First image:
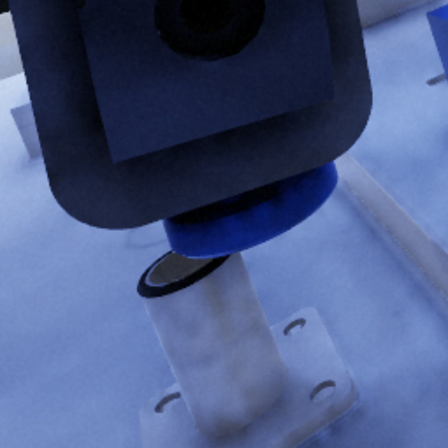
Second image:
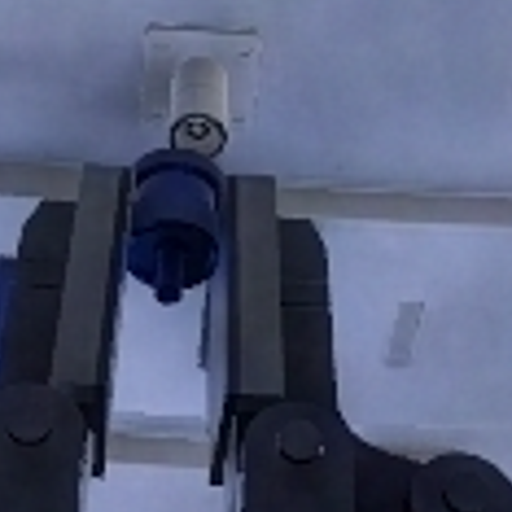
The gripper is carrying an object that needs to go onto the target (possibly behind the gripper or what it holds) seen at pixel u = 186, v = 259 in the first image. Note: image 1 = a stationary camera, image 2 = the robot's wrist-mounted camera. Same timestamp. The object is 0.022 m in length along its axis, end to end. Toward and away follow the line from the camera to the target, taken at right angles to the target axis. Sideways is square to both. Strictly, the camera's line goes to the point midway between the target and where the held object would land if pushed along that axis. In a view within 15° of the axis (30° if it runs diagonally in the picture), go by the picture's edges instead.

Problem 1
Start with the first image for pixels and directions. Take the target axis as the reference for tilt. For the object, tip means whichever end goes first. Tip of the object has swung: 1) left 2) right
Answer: 1
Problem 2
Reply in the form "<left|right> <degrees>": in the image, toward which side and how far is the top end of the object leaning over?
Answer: right 3.4
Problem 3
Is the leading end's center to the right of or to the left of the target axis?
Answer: Right
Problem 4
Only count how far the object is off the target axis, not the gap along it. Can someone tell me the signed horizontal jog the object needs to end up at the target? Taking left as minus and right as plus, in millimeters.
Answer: -7 mm
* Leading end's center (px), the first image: (259, 211)
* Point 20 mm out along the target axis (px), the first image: (104, 58)
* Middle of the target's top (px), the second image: (197, 139)
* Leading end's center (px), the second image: (175, 183)
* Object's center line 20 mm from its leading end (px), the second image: (169, 283)
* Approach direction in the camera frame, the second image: [0.05, -0.47, 0.88]
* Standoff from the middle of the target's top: 2 mm
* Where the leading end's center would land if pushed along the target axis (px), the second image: (176, 174)
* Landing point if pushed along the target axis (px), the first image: (266, 230)
